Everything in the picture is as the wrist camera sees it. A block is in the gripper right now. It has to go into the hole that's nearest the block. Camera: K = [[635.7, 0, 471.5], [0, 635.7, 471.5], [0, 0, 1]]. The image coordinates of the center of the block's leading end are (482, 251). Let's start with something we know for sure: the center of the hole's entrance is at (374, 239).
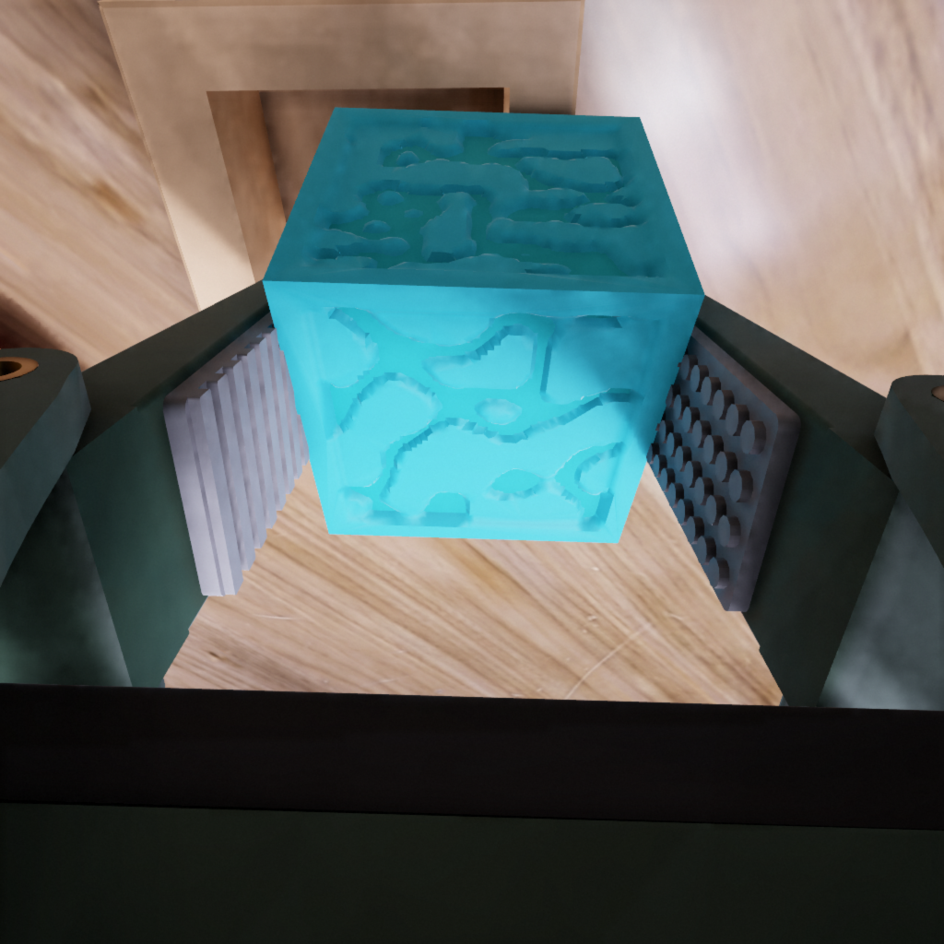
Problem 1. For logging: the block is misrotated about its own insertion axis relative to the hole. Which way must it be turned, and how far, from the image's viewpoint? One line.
counterclockwise 2 degrees
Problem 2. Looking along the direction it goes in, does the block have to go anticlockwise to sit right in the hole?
Yes
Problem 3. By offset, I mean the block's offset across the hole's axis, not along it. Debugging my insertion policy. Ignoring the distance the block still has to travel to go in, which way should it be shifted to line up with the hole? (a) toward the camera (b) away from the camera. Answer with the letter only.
b
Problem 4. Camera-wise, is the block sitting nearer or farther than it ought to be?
nearer
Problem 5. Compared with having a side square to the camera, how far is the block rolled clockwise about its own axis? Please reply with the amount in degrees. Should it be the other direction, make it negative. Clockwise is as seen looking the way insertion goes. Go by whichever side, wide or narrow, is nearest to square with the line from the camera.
1
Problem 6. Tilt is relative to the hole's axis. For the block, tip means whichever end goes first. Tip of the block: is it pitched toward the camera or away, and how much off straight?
Toward, 8°
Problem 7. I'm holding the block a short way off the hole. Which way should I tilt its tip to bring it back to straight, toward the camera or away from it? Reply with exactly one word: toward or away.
away
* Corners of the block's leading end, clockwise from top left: (334, 107), (639, 117), (590, 356), (366, 349)
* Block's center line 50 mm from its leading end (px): (477, 439)
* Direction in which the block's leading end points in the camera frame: [0.02, -0.76, 0.65]
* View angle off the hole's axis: 24 degrees
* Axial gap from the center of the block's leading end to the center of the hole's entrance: 5.7 mm
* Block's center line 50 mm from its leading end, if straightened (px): (483, 404)
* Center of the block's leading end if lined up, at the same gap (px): (371, 251)
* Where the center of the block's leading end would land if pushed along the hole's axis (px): (482, 239)
